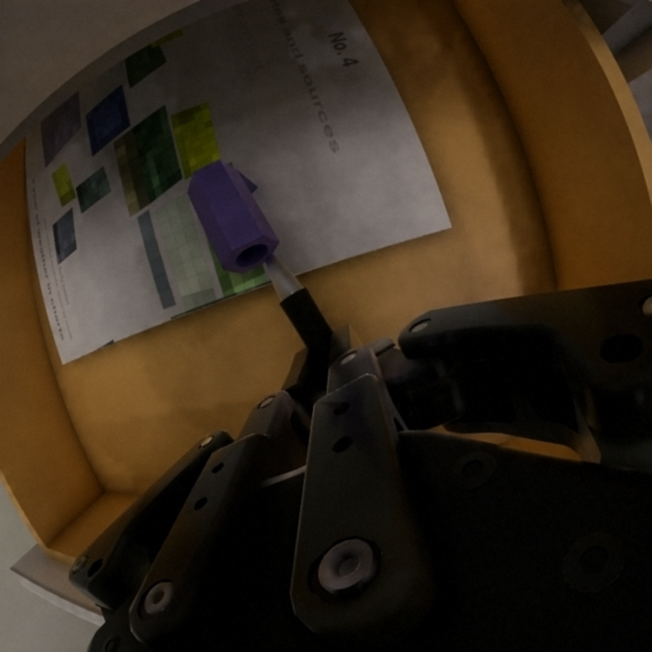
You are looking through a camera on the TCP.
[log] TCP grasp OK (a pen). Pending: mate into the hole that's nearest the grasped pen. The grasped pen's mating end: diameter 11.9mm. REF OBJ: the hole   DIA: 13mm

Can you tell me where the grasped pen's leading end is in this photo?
[269, 256]

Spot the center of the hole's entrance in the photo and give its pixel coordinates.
[251, 256]

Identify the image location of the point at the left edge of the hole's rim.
[236, 265]

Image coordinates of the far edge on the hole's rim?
[256, 262]

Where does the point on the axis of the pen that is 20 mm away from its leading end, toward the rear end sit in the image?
[297, 302]

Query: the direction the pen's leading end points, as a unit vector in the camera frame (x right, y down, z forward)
[-0.52, -0.85, -0.05]

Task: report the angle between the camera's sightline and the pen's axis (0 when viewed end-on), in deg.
77.3

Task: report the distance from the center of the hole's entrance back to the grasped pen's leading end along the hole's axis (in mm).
1

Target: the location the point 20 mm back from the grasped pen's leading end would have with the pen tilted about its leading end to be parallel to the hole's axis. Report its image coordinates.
[294, 301]

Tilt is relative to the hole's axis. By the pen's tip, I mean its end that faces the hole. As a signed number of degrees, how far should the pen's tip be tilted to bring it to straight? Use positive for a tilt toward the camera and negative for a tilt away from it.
-13.7°

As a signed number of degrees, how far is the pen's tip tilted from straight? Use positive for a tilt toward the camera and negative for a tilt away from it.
+13.7°

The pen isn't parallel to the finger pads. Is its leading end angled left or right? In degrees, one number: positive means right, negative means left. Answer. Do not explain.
-0.8

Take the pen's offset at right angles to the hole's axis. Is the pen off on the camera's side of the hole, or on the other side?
the other side

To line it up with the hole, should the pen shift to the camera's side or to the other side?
the camera's side

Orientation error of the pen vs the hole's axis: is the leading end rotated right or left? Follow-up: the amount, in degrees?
1.8 degrees left

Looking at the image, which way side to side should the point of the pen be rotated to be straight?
Right
